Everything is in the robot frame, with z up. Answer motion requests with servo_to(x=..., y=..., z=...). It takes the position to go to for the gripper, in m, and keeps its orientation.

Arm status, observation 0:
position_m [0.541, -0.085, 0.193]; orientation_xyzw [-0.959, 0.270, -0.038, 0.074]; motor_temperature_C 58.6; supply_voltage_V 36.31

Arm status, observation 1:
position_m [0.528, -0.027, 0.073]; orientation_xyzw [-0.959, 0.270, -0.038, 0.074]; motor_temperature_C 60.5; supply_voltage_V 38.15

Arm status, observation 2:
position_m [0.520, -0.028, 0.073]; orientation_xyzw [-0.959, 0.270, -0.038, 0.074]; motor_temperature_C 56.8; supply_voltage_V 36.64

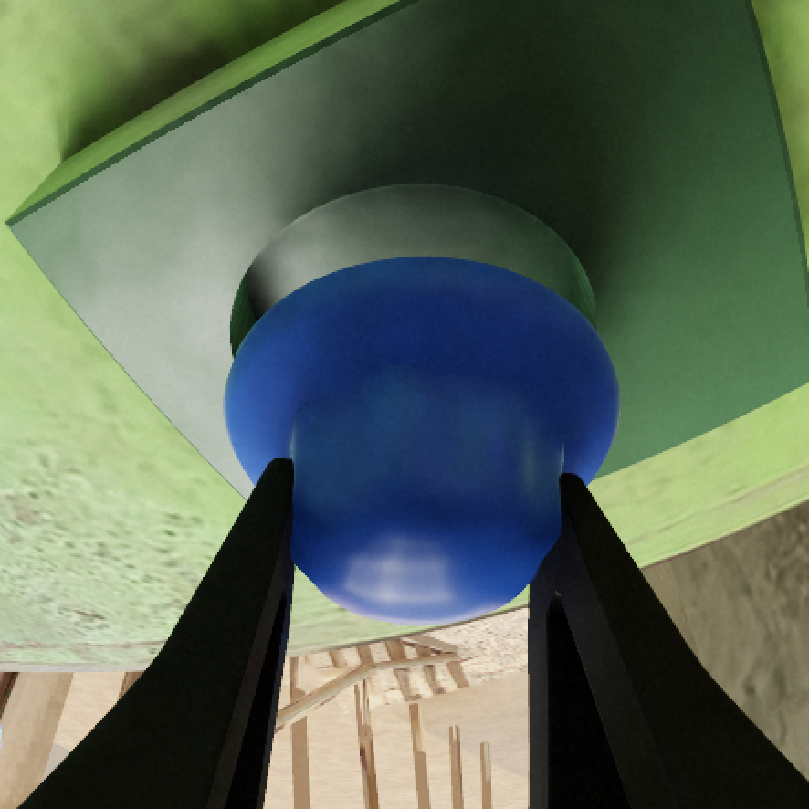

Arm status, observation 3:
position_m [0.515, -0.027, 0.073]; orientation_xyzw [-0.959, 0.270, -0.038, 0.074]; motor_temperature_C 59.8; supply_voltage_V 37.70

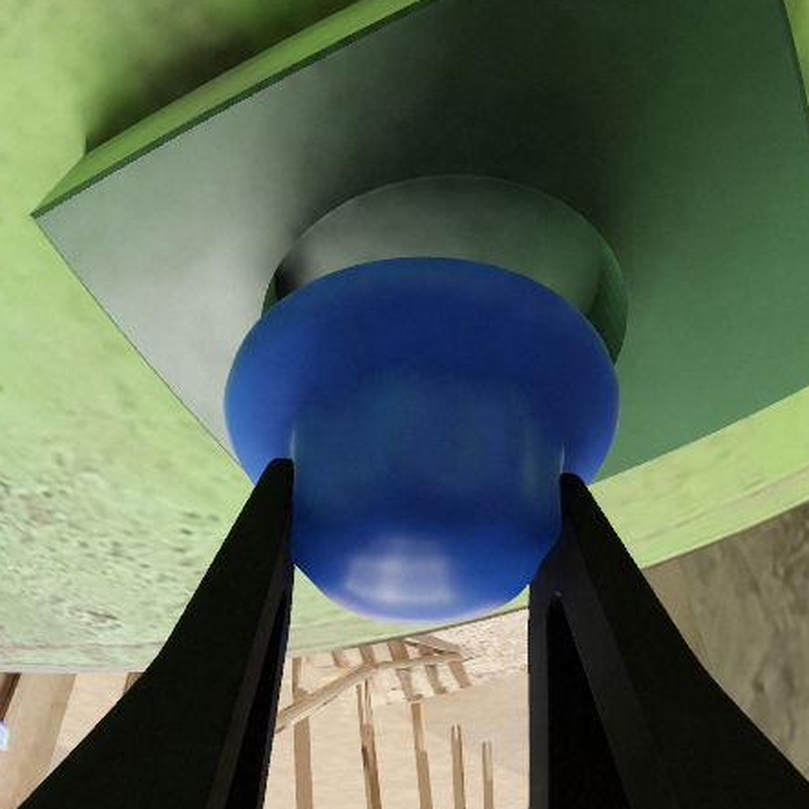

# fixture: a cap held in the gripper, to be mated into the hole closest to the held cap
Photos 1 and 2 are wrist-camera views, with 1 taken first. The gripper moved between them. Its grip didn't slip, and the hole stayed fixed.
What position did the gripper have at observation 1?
[0.528, -0.027, 0.073]
